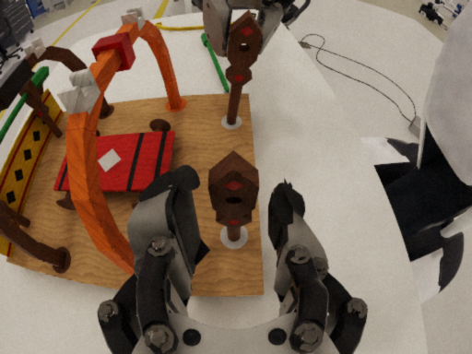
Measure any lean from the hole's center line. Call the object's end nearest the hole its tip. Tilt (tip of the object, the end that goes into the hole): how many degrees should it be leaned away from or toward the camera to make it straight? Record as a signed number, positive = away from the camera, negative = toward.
-10°

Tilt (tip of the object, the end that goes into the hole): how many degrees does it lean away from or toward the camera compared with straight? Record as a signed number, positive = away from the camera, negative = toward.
10°

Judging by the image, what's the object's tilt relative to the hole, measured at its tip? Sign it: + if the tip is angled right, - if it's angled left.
-6°

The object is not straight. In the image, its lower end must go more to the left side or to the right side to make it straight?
right
